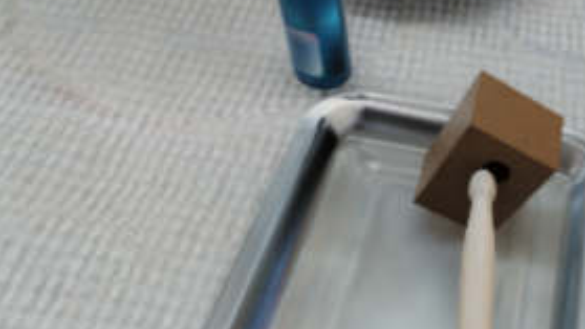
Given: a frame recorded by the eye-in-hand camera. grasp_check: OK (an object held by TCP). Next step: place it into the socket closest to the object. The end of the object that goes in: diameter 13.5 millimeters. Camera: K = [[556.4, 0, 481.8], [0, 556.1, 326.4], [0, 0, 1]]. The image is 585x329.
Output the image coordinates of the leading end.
(483, 172)
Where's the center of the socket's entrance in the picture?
(496, 171)
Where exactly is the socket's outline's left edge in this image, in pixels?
(481, 169)
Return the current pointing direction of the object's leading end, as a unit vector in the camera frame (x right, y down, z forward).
[0.04, -0.90, 0.44]
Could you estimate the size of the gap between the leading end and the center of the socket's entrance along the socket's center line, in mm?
2
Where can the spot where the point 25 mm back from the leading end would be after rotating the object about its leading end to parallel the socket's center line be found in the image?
(476, 211)
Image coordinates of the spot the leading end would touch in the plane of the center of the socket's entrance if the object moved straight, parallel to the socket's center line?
(483, 170)
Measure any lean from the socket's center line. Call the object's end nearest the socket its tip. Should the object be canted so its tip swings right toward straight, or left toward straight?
Right
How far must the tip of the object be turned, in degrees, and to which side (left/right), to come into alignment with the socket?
6 degrees, right
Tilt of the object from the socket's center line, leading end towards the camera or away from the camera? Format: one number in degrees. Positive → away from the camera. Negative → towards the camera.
-1
